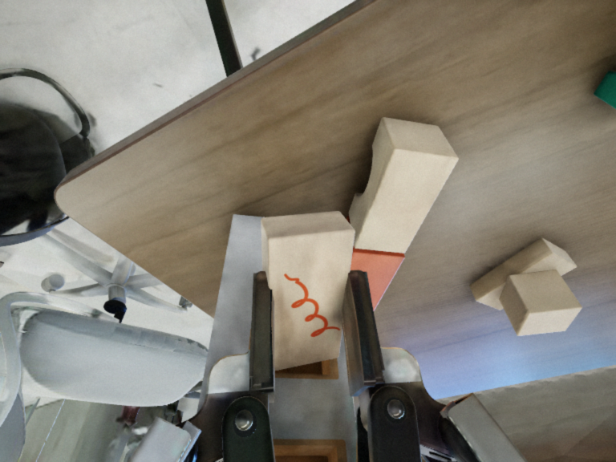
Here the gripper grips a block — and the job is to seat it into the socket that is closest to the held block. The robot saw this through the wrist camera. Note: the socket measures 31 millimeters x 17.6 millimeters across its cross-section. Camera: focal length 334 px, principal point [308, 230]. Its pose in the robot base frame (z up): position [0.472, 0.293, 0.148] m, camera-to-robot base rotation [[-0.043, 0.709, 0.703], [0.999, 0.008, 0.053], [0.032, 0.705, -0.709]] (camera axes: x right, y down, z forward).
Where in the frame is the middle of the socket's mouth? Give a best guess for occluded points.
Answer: [293, 352]

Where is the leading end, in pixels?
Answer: [301, 350]

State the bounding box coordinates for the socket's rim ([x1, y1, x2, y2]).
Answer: [255, 331, 330, 374]

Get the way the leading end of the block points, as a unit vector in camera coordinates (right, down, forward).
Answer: [-0.04, 0.87, 0.49]

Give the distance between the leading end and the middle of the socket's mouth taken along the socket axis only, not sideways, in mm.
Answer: 4

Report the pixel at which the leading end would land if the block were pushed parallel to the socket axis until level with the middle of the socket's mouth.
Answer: [300, 354]

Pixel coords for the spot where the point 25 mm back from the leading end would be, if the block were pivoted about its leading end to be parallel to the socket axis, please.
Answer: [311, 319]

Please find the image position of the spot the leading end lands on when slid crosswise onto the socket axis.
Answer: [294, 348]

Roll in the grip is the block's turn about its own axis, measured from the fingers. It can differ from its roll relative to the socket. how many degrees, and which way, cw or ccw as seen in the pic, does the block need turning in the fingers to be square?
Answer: 11° cw

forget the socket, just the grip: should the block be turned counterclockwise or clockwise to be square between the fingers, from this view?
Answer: clockwise

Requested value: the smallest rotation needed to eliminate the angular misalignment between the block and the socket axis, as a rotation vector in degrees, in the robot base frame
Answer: [2, 15, -6]

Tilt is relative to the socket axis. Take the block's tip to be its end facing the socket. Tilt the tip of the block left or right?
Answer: Left

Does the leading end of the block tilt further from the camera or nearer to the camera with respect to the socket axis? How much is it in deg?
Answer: 13 deg nearer

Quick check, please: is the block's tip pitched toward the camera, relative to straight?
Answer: Yes

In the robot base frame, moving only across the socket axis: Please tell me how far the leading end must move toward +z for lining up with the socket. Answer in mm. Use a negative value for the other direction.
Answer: -1

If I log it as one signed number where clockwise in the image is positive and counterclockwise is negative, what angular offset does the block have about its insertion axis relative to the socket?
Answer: -12°

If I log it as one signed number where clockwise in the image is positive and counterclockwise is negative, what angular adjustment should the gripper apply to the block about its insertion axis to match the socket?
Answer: 12°

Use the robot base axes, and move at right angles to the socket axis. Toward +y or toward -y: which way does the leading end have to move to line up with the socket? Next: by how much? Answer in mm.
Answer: 3 mm -y

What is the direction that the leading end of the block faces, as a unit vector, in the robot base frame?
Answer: [0.96, -0.01, 0.27]

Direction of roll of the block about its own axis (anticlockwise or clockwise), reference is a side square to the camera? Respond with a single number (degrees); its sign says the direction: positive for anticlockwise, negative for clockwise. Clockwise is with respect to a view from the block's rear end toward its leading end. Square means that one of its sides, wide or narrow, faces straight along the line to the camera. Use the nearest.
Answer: +17

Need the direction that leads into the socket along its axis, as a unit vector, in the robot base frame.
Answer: [0.99, -0.12, 0.00]
